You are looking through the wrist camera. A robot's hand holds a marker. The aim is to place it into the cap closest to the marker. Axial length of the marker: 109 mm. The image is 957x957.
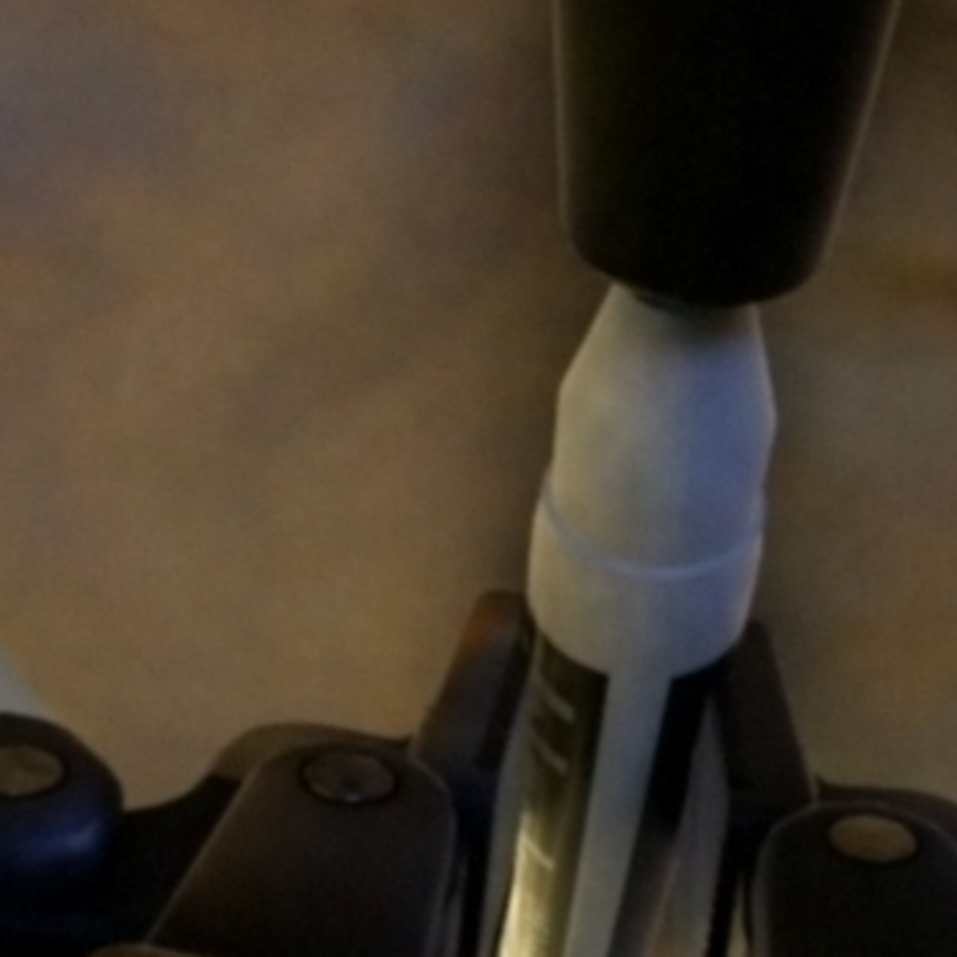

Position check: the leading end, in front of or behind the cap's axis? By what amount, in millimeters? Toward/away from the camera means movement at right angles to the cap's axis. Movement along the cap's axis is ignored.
0 mm
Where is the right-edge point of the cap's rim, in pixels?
[818, 247]
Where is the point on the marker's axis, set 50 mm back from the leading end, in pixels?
[612, 744]
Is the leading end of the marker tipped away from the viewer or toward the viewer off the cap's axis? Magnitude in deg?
Away, 1°
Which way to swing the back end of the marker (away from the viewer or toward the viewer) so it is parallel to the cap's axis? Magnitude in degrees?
Away, 1°
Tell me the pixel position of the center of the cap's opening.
[695, 231]
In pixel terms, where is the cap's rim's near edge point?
[686, 301]
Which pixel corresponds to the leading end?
[686, 279]
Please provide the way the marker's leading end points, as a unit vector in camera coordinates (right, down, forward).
[0.06, -0.86, -0.50]
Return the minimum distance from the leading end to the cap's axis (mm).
0 mm
